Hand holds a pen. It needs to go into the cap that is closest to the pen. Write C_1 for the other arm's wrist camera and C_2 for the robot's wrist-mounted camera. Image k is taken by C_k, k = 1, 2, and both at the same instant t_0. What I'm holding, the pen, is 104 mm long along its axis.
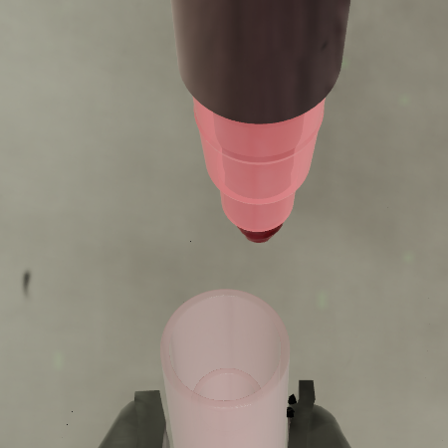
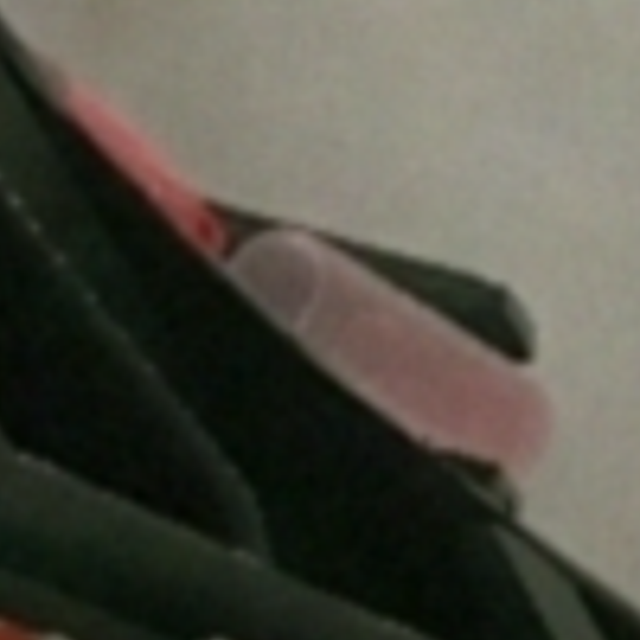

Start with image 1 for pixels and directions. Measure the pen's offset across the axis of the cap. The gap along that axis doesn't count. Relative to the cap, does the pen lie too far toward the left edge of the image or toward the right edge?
It lies too far toward the right edge.

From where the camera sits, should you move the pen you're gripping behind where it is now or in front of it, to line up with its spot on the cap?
In front
